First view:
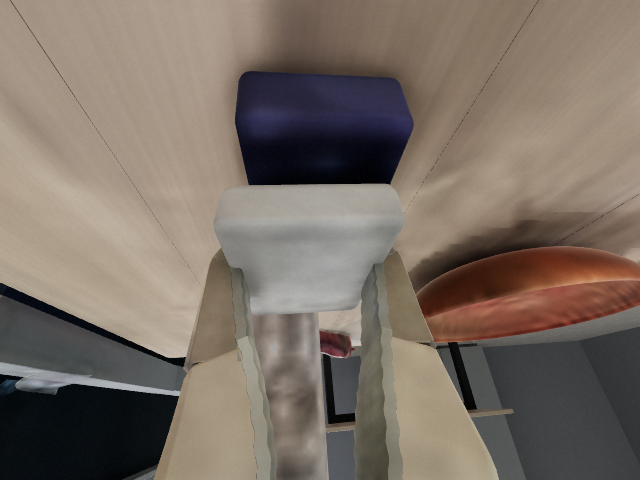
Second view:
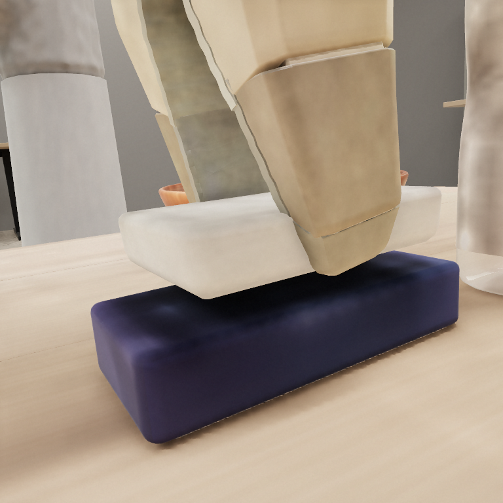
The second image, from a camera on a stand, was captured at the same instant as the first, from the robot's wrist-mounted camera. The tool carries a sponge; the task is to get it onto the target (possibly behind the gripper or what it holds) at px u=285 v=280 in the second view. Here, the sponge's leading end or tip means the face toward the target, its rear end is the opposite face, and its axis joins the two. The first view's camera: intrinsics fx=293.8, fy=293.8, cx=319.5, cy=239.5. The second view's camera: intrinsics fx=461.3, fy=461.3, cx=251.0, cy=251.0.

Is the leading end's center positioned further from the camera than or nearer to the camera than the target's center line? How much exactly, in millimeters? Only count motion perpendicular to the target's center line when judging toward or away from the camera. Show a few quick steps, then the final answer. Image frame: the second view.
The second view: leading end at (283, 255), target at (285, 280)
The first view: leading end at (307, 244), target at (317, 228)
Let g be the gap along the axis, d the offset away from the second view's camera, and s the offset to the right in the second view
s ≈ -0.2 mm
In the second view it looks 8.8 mm out along the axis: 0.96 g + 0.28 d = 8.8
In the first view it looks -5.5 mm across the axis (right is positive): 0.75 d - 0.66 s = -5.5
Solving: g = 11.4 mm, d = -7.5 mm
Answer: nearer, 7.5 mm

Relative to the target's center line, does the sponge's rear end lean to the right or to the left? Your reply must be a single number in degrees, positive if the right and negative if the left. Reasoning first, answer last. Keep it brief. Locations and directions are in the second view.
Leading end at (283, 255)
10 mm back along its center line: (281, 228)
If it were straight, that would be at (281, 228)
The difference has a component of 0.2 px to the left
At about 2.86 px/mm, that's 0.2 / 2.86 = 0.1 mm
Its rear end leans asin(0.1 / 10) = 1° that way, so its leading end points to the right
Answer: -1

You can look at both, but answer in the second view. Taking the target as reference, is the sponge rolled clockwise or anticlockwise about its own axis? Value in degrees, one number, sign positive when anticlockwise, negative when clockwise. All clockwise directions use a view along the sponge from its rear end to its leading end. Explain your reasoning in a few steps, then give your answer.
Across its leading end, its midline runs from (164, 283) to (372, 235)
Matched to the target, that would run from (164, 283) to (372, 235)
So it's rolled about 0°
Answer: 0
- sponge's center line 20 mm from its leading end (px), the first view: (310, 282)
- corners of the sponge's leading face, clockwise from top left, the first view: (229, 182), (388, 179), (349, 277), (258, 282)
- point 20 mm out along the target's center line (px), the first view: (320, 263)
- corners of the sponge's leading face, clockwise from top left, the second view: (134, 267), (326, 228), (432, 243), (204, 304)
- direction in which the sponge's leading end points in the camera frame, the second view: [0.08, 0.97, 0.21]
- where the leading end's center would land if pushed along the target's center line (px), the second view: (284, 286)
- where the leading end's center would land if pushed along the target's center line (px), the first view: (306, 224)
